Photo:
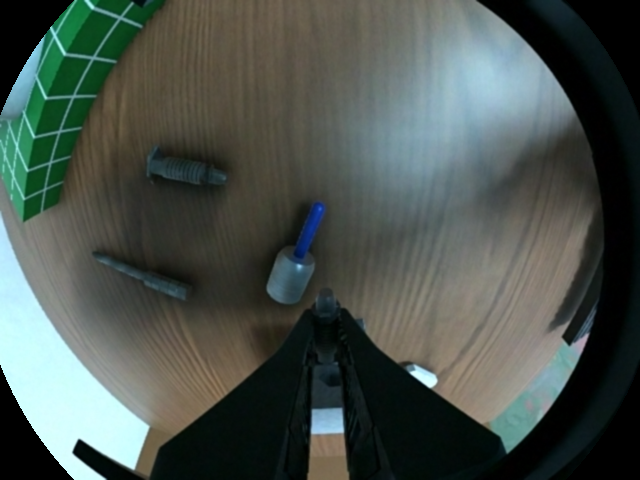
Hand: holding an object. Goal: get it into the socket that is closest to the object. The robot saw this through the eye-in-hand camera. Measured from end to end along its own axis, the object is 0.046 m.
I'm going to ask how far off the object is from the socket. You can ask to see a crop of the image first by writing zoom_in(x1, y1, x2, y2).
zoom_in(240, 240, 430, 430)
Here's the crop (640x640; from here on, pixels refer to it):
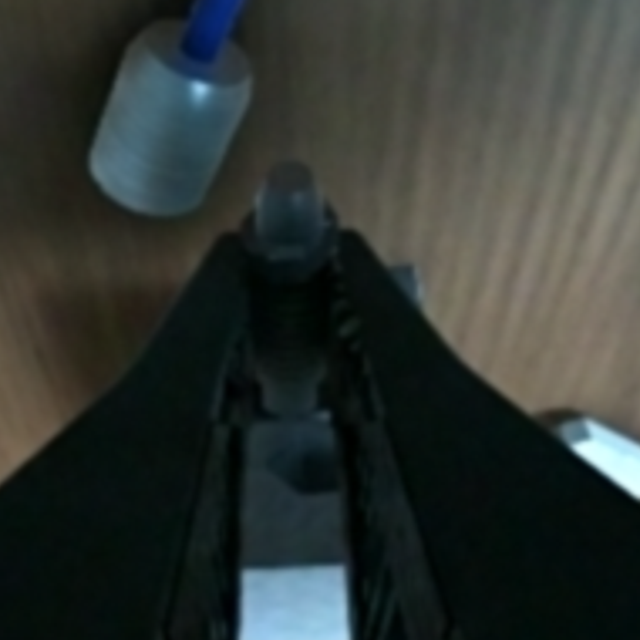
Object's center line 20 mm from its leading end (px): [289, 318]
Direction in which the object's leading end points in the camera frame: [0.02, 0.82, 0.56]
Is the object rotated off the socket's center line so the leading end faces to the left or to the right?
Left
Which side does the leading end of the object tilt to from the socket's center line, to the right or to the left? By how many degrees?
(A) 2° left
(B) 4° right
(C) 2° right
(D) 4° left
D
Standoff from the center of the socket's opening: 21 mm
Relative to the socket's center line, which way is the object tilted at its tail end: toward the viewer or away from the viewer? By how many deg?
9° toward
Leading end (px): [289, 391]
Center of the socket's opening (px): [336, 460]
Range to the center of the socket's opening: 13.5 cm
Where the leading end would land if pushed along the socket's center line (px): [300, 463]
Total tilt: 10°
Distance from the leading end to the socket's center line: 6 mm
